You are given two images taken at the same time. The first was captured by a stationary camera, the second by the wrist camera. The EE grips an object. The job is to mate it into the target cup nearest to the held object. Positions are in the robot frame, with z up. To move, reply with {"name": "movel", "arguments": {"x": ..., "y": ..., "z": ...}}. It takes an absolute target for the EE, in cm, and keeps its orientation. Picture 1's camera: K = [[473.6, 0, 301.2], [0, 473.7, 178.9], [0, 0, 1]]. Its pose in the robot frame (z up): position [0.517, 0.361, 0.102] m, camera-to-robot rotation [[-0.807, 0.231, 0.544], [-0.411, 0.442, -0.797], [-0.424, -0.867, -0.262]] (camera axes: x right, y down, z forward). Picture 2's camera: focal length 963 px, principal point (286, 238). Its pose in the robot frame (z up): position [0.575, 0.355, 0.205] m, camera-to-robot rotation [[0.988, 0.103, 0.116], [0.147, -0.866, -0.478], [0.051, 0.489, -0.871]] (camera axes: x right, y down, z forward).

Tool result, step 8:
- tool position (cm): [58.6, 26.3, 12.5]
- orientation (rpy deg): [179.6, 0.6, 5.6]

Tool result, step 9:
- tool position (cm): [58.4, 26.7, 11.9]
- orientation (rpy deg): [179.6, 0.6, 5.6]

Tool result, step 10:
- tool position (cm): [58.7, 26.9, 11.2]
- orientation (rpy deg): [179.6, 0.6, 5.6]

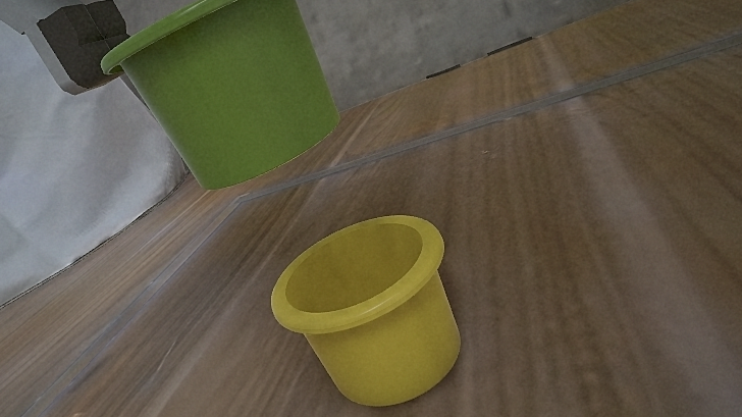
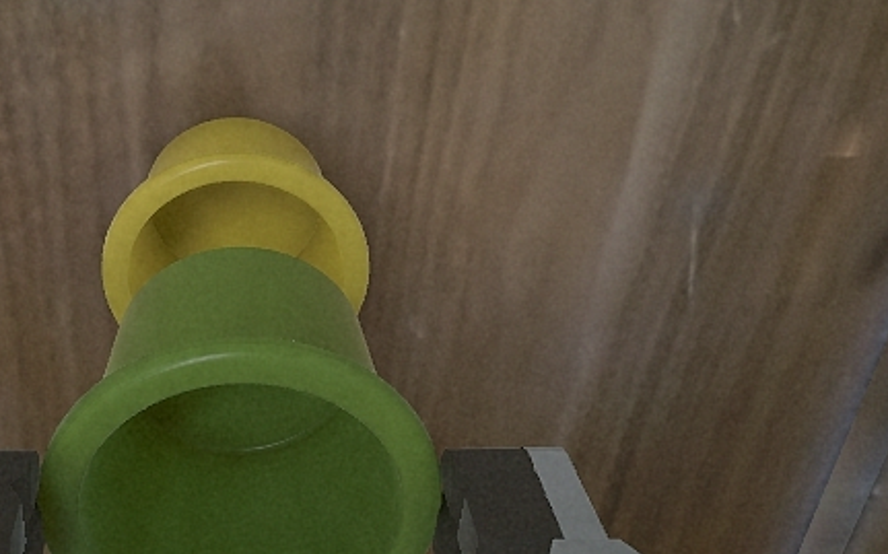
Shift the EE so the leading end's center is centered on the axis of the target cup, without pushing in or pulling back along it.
{"name": "movel", "arguments": {"x": 58.8, "y": 25.6, "z": 11.2}}
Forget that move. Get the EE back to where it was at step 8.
{"name": "movel", "arguments": {"x": 58.6, "y": 26.3, "z": 12.5}}
